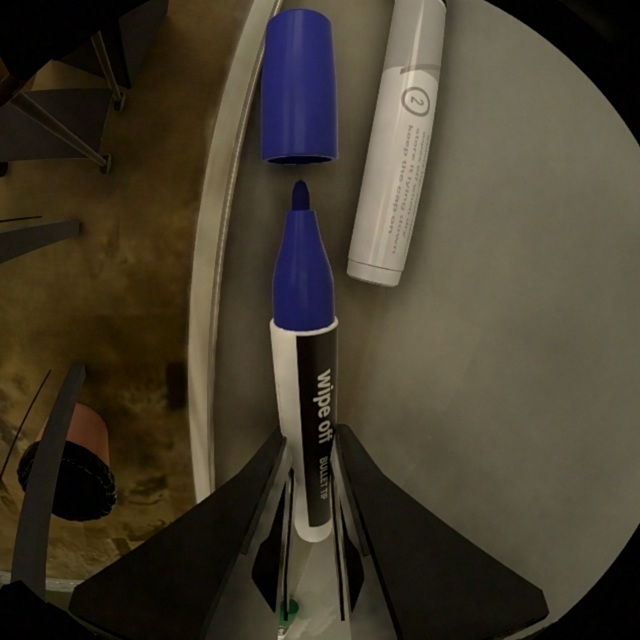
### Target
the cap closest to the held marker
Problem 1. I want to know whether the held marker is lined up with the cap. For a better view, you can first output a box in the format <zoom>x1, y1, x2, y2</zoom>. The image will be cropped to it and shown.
<zoom>200, 120, 400, 320</zoom>
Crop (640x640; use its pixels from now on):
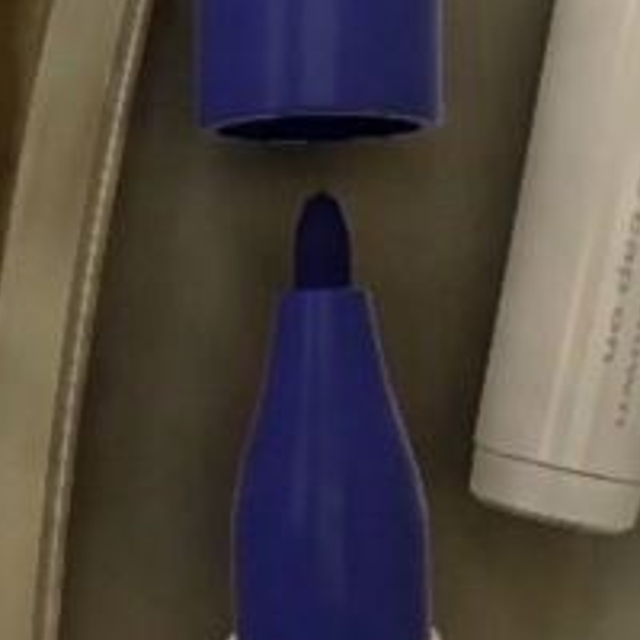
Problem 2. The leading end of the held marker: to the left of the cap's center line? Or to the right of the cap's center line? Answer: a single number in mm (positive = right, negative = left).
0
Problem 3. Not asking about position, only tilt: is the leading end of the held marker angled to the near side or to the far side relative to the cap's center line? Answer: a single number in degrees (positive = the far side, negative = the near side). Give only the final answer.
2
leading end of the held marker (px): (320,189)
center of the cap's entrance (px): (318,128)
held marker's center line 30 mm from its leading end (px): (331,584)
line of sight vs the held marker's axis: 85°
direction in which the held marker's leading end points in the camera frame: [-0.01, -0.93, -0.37]
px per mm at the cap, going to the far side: 1.6
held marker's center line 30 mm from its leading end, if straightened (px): (329,581)
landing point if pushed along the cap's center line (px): (319,125)
